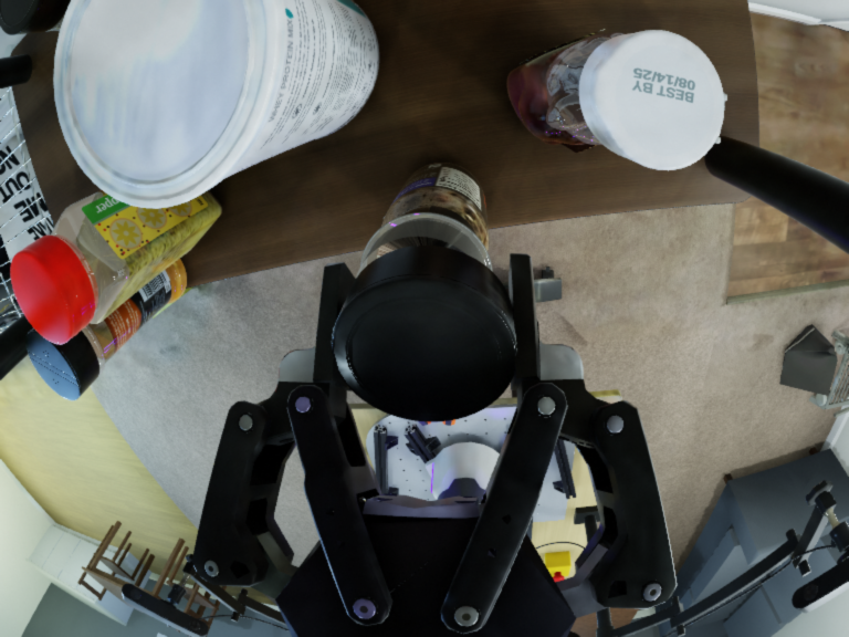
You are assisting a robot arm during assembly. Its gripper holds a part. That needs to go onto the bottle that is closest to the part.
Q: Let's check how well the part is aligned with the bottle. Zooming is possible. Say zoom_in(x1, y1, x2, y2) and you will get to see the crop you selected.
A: zoom_in(270, 130, 590, 450)
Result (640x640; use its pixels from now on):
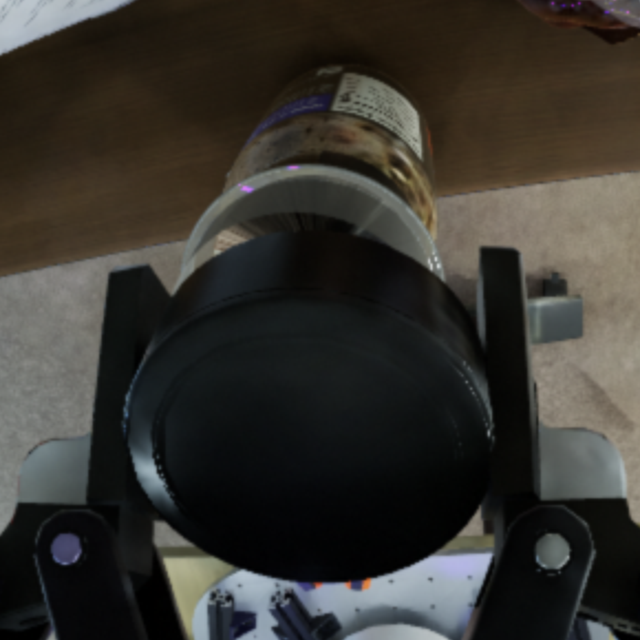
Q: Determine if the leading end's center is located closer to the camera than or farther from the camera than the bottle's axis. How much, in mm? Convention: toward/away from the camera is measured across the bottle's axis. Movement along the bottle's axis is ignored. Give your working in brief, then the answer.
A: Leading end at (317, 381), bottle at (310, 297)
Gap along the axis ≈ 34.3 mm
Pushed straight on, it lands at (334, 286)
Its miss has a component of 16.0 px closer to the camera
Scale that way ≈ 4.68 px/mm
Offset = 16.0 / 4.68 = 3.4 mm
Answer: Closer, 3.4 mm
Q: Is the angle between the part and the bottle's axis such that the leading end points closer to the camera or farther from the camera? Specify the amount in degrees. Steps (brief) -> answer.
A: If it were straight, the part would be seen about 33° from end-on
It's seen about 37° from end-on
Its back end leans 37 - 33 = 4° farther from the camera, so its leading end points closer to the camera
Answer: Closer, 4°
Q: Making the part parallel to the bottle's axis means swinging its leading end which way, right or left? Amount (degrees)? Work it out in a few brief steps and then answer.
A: Leading end at (317, 381)
10 mm back along its center line: (311, 422)
If it were straight, that would be at (311, 418)
The difference has a component of 1.4 px right
At about 6.9 px/mm, that's 1.4 / 6.9 = 0.2 mm
Its back end leans asin(0.2 / 10) = 1° that way, so its leading end points left
Answer: Right, 1°
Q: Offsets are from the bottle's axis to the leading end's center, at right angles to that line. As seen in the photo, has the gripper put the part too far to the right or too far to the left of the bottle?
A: It has put it too far to the right.
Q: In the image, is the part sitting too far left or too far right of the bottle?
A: Right
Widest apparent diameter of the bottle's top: 267 px
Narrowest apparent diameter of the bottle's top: 238 px
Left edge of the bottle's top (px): (179, 271)
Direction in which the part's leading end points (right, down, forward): [0.10, -0.58, 0.81]
